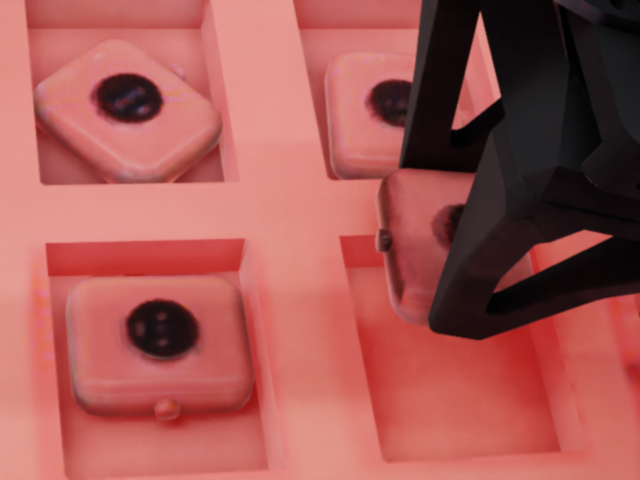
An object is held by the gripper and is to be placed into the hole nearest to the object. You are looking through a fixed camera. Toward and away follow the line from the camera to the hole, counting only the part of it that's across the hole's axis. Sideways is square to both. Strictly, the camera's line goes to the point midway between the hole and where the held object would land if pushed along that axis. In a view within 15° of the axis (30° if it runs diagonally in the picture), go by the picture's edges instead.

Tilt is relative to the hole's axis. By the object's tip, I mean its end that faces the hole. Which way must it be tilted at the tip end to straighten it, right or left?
right

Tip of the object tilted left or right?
Left

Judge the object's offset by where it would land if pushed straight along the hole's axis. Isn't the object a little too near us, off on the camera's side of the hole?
No

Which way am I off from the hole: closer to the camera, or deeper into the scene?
Deeper into the scene.

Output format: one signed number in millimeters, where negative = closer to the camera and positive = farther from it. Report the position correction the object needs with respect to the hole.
-16.2

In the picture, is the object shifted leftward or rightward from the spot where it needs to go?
It's shifted leftward.

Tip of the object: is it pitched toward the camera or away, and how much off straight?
Toward, 2°

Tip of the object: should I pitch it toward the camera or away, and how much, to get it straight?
Away, 2°

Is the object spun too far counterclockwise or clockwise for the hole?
Clockwise

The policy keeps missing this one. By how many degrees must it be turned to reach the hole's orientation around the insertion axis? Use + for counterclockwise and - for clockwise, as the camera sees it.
3°
